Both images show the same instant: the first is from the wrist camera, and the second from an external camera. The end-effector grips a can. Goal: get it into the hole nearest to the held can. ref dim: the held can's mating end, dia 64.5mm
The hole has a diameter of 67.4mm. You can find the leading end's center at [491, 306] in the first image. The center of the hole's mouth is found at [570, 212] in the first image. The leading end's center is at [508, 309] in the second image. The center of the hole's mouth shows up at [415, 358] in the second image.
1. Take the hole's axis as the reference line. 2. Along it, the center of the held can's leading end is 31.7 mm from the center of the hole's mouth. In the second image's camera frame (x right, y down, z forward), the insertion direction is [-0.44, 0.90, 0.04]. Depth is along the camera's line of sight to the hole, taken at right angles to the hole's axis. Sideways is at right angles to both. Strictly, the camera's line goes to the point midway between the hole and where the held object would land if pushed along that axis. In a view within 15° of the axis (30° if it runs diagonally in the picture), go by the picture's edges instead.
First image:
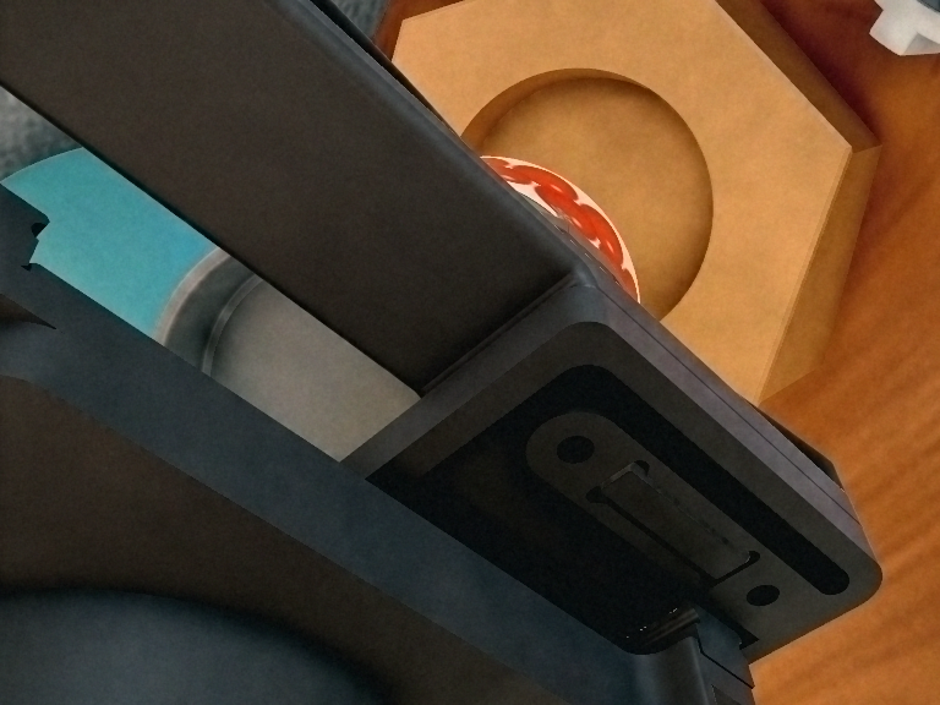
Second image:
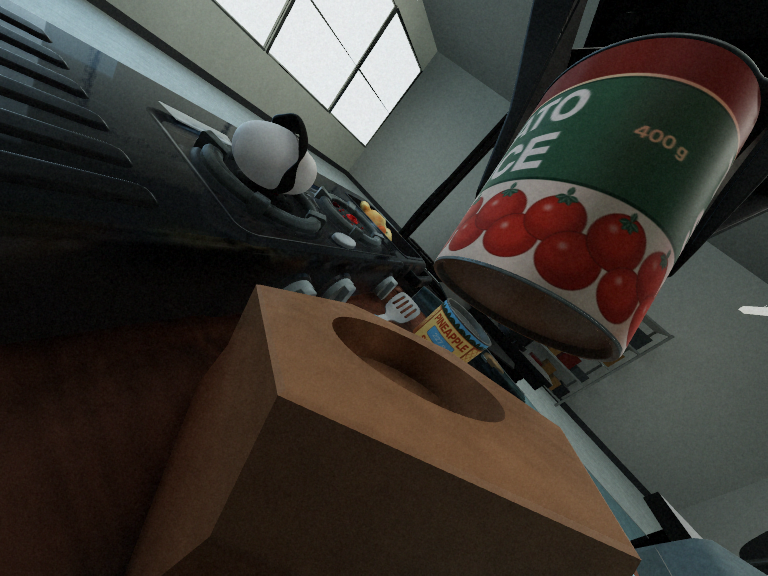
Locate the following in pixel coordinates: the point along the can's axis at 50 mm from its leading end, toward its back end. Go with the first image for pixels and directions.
[414, 373]

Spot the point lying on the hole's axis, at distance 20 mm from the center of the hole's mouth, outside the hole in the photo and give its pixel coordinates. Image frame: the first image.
[547, 211]

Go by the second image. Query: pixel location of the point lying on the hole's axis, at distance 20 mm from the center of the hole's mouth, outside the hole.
[438, 310]

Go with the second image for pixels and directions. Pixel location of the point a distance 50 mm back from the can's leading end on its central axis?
[577, 199]

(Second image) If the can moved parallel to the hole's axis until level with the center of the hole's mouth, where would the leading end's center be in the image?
[469, 385]

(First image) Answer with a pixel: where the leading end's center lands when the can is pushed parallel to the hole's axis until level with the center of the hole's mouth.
[533, 297]

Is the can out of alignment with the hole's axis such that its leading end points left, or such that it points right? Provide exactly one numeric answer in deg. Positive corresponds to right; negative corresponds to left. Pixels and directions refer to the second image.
-5

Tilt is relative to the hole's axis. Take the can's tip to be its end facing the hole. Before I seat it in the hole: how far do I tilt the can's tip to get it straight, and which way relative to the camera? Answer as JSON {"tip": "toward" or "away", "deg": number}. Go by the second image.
{"tip": "away", "deg": 8}

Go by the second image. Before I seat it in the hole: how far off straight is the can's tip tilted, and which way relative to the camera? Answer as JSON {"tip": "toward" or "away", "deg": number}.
{"tip": "toward", "deg": 8}

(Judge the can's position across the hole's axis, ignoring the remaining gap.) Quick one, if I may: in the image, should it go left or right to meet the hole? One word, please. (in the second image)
left

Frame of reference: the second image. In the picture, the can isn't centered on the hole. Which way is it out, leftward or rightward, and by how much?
Rightward, 21.5 mm
